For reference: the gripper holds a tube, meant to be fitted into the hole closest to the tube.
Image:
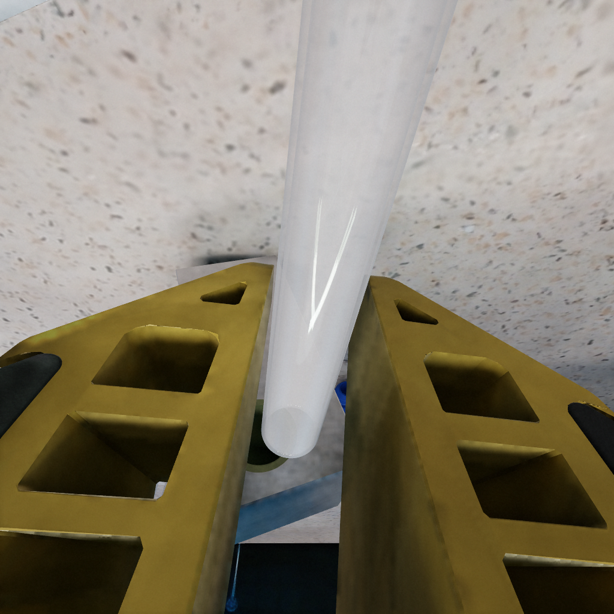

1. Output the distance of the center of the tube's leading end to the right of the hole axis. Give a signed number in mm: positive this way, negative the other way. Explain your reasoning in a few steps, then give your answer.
Leading end at [290, 430], hole at [259, 433]
Gap along the axis ≈ 14.3 mm
Pushed straight in, it lands at [286, 451]
Its miss has a component of 28.1 px to the right
Scale that way ≈ 3.56 px/mm
Offset = 28.1 / 3.56 = 7.9 mm
Answer: +7.9
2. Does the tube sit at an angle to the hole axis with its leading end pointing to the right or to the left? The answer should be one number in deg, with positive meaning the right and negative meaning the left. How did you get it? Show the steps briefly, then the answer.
Leading end at [290, 430]
50 mm back along its center line: [322, 274]
If it were straight, that would be at [318, 294]
The difference has a component of 3.0 px to the right
At about 6.48 px/mm, that's 3.0 / 6.48 = 0.5 mm
Its rear end leans asin(0.5 / 50) = 1° that way, so its leading end points to the left
Answer: -1
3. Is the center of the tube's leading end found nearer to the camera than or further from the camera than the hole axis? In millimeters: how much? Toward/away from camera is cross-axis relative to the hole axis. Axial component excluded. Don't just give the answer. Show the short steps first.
Leading end at [290, 430], hole at [259, 433]
Gap along the axis ≈ 14.3 mm
Pushed straight in, it lands at [286, 451]
Its miss has a component of 14.8 px nearer to the camera
Scale that way ≈ 3.53 px/mm
Offset = 14.8 / 3.53 = 4.2 mm
Answer: nearer, 4.2 mm
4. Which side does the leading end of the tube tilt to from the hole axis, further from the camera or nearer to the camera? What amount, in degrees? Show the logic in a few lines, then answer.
If it were straight, the tube would be seen about 23° from end-on
It's seen about 28° from end-on
Its rear end leans 28 - 23 = 5° further from the camera, so its leading end points nearer to the camera
Answer: nearer, 5°
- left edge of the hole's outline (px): [229, 430]
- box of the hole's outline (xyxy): [228, 405, 290, 465]
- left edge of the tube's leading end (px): [261, 427]
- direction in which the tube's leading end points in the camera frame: [-0.13, 0.72, 0.68]
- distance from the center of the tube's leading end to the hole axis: 8.9 mm
